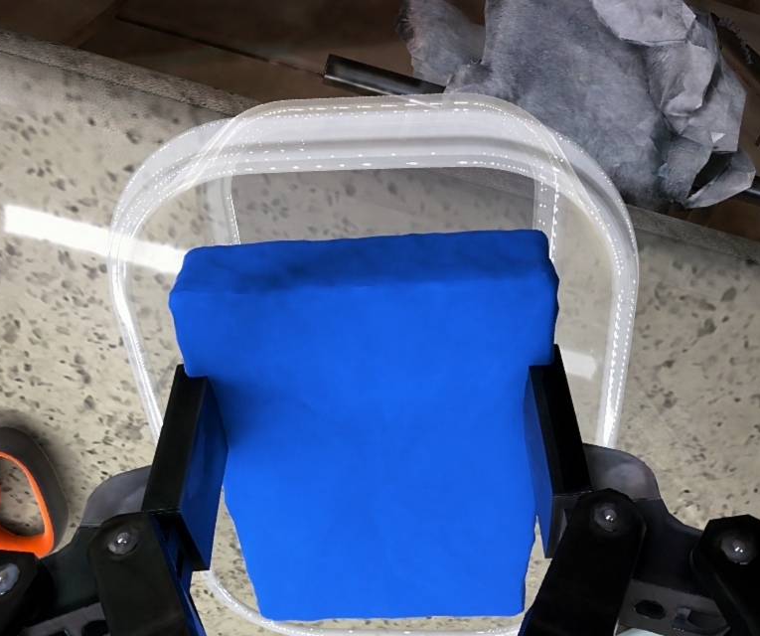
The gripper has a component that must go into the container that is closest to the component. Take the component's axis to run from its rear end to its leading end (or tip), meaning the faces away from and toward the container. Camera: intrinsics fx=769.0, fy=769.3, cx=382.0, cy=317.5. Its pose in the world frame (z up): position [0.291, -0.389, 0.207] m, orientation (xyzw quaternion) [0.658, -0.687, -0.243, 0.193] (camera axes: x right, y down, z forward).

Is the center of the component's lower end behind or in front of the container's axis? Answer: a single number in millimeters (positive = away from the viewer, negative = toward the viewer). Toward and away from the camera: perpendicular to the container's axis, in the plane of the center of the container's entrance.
-25

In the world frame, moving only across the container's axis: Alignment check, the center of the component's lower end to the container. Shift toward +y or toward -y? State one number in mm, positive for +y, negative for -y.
2

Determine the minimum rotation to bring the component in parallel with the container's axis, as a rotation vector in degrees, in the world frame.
[-1, 2, 0]

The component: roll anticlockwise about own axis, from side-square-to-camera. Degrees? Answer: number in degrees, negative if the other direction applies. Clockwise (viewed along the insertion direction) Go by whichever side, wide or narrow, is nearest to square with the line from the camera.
5

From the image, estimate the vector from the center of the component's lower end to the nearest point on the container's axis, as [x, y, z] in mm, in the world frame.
[-24.9, 2.4, 0.0]

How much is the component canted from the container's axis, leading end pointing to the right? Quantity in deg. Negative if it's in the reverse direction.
-1

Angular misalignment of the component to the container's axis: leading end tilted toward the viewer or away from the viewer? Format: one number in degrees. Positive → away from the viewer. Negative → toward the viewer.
-2

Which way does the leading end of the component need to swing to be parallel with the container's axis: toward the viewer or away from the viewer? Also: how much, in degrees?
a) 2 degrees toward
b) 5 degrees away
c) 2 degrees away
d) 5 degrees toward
c
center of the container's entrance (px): (381, 458)
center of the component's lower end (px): (381, 431)
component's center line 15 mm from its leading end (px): (379, 478)
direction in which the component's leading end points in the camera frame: [0.03, -0.61, 0.79]
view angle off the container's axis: 46 degrees
